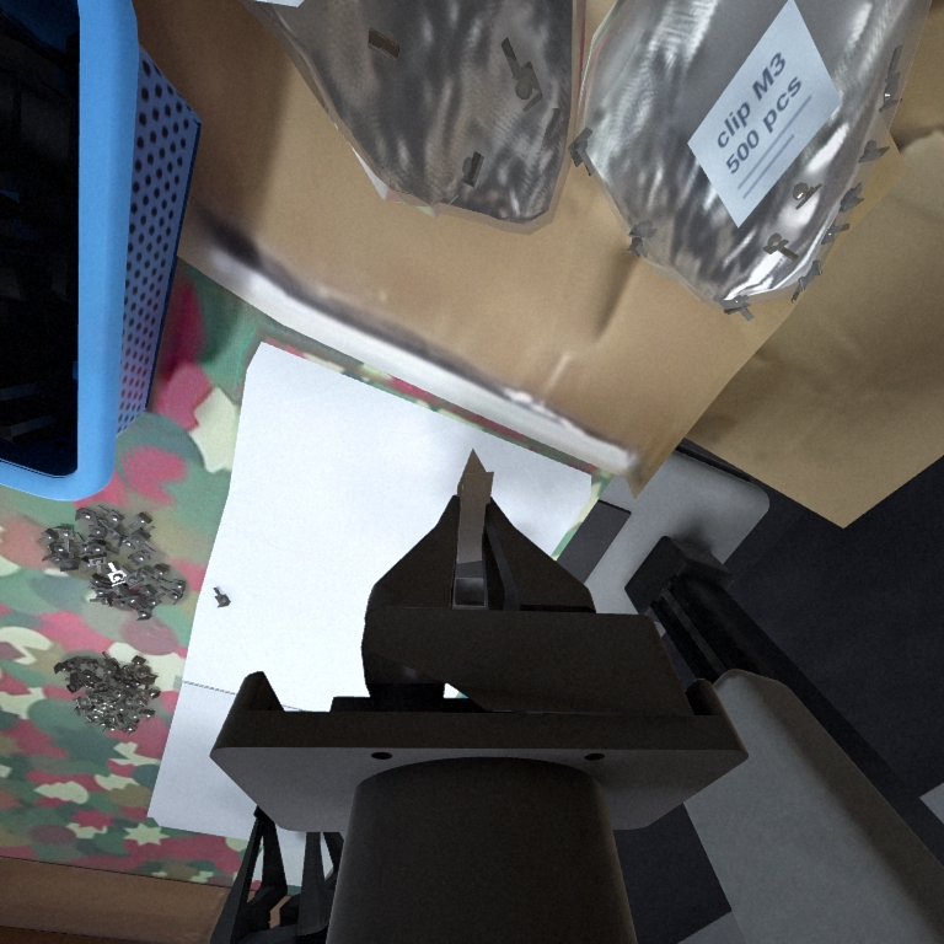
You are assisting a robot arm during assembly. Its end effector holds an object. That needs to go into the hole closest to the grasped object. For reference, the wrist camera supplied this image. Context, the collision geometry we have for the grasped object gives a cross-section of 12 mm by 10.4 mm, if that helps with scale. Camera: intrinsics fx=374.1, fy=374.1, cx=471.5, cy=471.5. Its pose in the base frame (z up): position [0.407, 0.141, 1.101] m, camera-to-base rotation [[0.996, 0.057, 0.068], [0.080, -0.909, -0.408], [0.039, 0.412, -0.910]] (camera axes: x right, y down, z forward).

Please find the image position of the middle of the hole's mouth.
[471, 591]

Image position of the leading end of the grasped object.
[467, 553]

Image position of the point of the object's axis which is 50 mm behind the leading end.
[475, 469]

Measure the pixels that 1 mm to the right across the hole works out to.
1.9

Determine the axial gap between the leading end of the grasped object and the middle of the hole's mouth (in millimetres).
28 mm

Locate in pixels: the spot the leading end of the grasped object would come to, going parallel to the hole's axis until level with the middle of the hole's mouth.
[464, 588]

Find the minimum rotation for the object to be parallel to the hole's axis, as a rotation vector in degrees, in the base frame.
[2, 0, 0]

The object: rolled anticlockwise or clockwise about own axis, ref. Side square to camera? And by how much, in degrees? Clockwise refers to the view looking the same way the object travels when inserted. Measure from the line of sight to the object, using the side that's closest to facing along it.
Anticlockwise, 17 degrees

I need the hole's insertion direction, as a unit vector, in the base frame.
[0.01, -0.97, -0.25]

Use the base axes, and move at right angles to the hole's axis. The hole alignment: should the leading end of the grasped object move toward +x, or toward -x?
+x

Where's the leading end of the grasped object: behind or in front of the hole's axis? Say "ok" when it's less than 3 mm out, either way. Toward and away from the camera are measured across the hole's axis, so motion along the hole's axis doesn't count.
ok

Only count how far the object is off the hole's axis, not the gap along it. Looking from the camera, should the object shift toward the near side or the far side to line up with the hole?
Near side

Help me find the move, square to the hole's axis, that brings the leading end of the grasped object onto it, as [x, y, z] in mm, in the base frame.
[4.1, -0.5, 2.0]

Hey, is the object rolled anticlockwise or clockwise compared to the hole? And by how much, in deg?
Anticlockwise, 12 degrees
